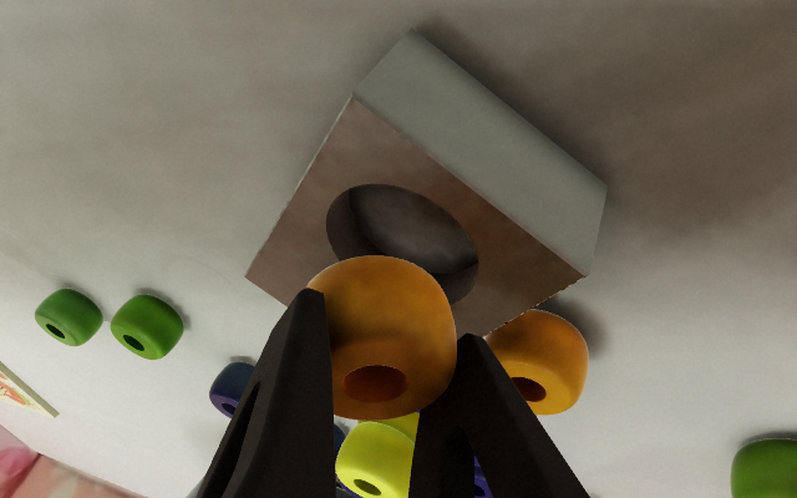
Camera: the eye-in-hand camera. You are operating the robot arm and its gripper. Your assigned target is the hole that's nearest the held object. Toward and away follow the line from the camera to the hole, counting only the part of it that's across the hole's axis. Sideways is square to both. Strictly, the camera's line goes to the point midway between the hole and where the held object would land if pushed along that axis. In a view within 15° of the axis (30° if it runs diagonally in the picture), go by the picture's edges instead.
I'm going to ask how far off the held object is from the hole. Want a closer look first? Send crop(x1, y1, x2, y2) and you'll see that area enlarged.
crop(190, 90, 570, 470)
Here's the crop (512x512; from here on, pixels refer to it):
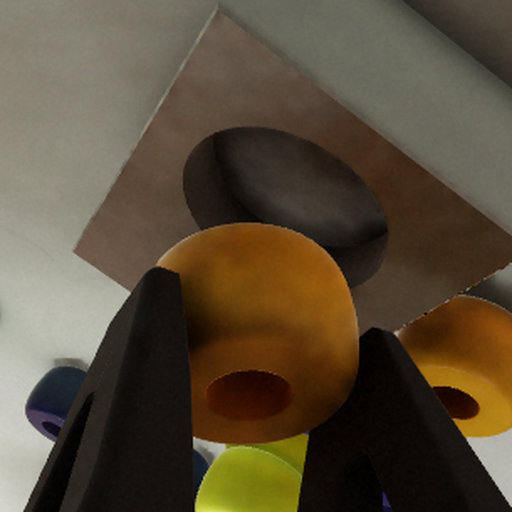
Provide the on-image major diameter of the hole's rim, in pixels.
222
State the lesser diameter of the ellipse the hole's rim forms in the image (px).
144
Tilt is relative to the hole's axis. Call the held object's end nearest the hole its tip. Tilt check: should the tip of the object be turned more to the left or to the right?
right
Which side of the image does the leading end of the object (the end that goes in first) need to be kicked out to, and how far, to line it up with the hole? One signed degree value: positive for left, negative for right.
-23°
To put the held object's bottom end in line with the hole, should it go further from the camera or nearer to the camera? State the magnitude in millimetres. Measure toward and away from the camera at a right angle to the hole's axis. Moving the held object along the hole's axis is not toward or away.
0.4 mm further
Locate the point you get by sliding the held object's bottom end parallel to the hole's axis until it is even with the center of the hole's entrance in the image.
(283, 216)
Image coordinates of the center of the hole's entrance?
(281, 217)
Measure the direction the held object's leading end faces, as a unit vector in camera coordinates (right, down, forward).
[-0.06, -0.68, 0.73]
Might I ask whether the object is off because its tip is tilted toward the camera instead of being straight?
No
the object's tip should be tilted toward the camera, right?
yes
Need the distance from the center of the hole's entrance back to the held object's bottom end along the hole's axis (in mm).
14.0
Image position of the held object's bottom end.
(245, 282)
